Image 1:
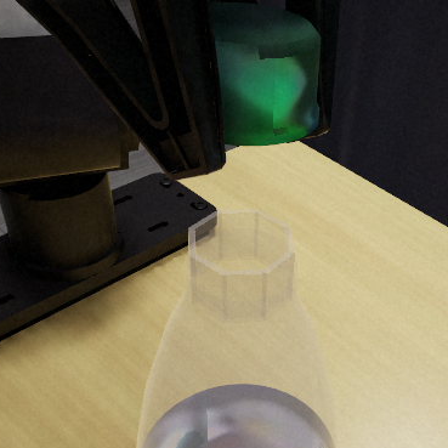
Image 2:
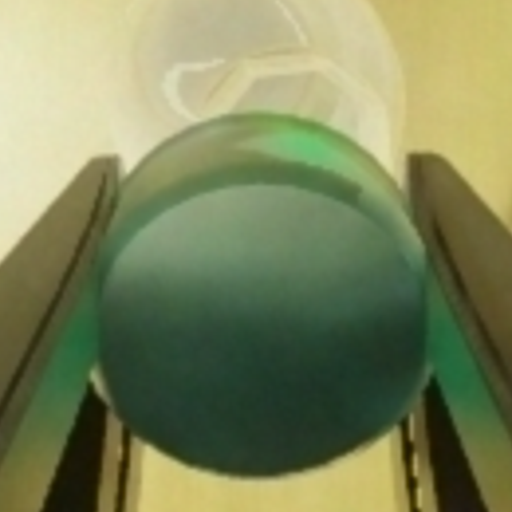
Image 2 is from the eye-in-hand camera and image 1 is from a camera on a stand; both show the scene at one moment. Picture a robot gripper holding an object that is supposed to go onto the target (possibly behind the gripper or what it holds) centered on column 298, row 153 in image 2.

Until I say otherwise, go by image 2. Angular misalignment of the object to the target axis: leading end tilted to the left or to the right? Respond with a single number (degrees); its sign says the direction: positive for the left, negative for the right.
-3.6

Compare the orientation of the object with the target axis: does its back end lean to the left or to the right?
left

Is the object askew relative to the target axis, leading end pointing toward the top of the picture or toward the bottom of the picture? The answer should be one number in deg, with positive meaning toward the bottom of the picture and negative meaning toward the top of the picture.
-4.2

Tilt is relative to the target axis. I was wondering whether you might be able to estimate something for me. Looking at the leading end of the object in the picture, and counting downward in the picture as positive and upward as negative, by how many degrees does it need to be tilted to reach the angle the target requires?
+4.2°

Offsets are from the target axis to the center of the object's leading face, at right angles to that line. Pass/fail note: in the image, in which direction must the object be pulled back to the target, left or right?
Right

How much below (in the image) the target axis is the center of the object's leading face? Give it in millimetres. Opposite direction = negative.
7.3
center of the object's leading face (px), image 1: (243, 112)
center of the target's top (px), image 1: (241, 240)
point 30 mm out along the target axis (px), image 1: (242, 121)
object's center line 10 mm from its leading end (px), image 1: (243, 65)
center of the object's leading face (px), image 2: (259, 266)
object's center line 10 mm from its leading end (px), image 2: (260, 302)
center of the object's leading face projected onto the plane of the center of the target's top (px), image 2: (242, 211)
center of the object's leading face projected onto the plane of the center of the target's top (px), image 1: (242, 213)

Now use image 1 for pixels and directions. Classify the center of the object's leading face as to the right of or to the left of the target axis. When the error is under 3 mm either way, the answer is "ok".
ok

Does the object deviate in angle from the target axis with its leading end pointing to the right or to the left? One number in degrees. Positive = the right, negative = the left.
0.3
